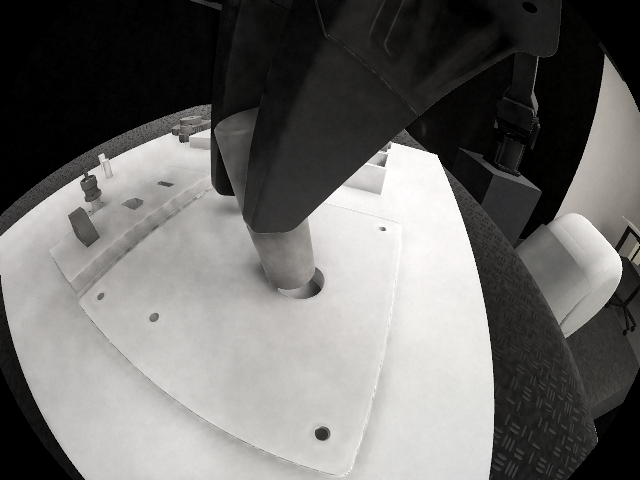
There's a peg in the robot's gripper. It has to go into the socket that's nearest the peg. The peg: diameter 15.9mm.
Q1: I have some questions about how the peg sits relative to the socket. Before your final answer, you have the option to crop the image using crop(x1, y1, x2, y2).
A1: crop(210, 190, 350, 330)
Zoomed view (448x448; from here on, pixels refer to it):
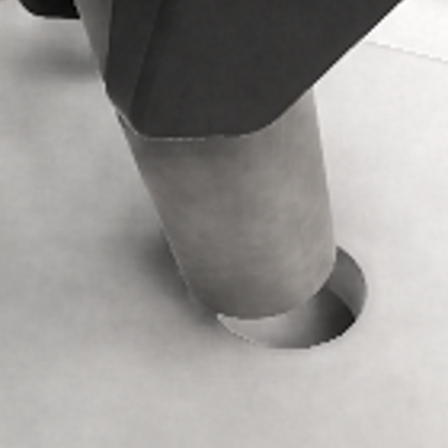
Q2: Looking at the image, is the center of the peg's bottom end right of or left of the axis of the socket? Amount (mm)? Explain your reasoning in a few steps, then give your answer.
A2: Bottom at (258, 254), socket at (287, 285)
Gap along the axis ≈ 6.6 mm
Pushed straight in, it lands at (258, 297)
Its miss has a component of 28.2 px left
Scale that way ≈ 9.19 px/mm
Offset = 28.2 / 9.19 = 3.1 mm
Answer: left, 3.1 mm
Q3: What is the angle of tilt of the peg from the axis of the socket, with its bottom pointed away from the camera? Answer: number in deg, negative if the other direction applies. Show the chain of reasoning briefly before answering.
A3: If it were straight, the peg would be seen about 44° from end-on
It's seen about 37° from end-on
Its top leans 44 - 37 = 7° closer to the camera, so its bottom points farther from the camera
Answer: 7
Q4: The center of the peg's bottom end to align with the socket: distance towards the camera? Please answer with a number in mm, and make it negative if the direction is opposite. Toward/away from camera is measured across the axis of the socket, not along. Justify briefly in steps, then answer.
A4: Bottom at (258, 254), socket at (287, 285)
Gap along the axis ≈ 6.6 mm
Pushed straight in, it lands at (258, 297)
Its miss has a component of 12.6 px closer to the camera
Scale that way ≈ 6.88 px/mm
Offset = 12.6 / 6.88 = 1.8 mm
Answer: -1.8
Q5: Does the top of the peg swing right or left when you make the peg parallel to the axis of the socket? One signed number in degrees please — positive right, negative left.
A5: 9
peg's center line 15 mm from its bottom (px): (230, 153)
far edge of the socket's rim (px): (287, 230)
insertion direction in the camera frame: [-0.09, 0.78, 0.62]
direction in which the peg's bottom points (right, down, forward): [0.07, 0.68, 0.73]
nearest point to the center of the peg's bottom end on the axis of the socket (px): (289, 242)
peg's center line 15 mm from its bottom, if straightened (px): (259, 136)
